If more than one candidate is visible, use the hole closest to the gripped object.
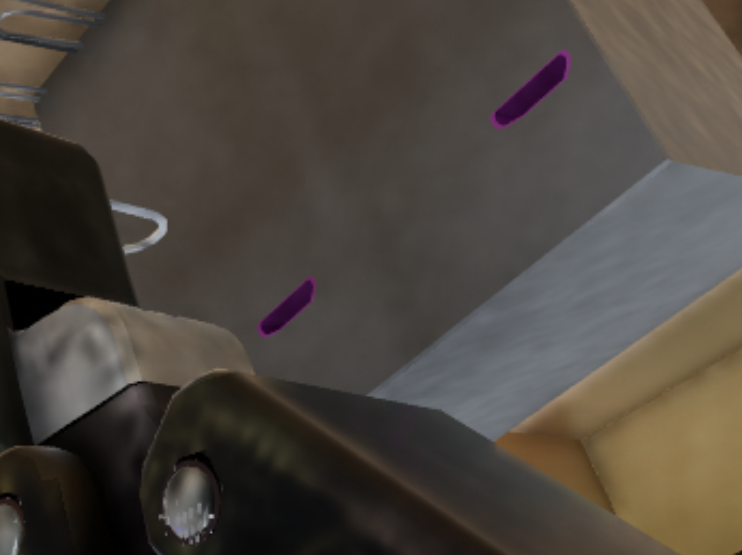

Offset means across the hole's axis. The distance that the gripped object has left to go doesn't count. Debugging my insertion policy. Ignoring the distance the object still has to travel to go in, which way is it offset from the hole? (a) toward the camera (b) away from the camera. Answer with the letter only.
a
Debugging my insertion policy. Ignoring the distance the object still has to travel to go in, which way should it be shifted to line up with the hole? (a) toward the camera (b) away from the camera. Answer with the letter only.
b
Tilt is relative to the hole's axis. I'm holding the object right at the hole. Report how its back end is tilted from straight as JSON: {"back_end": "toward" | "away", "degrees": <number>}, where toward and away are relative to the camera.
{"back_end": "toward", "degrees": 7}
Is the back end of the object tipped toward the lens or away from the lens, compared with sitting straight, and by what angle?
Toward the lens, 7°
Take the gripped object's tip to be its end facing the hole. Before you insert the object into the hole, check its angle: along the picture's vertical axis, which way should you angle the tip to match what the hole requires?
Up
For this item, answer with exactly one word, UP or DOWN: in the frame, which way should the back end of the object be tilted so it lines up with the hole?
DOWN
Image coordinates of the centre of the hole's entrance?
(287, 310)
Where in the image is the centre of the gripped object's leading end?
(156, 240)
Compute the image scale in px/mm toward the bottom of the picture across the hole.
7.4
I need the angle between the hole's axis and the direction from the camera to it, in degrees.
46
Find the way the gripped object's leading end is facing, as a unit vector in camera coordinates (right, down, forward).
[0.66, 0.26, 0.71]
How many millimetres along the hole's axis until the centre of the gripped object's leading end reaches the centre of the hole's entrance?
28.1 mm
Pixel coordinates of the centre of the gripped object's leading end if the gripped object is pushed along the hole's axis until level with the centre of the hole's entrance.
(321, 256)
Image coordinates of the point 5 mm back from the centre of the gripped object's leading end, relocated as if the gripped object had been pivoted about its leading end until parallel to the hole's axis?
(122, 237)
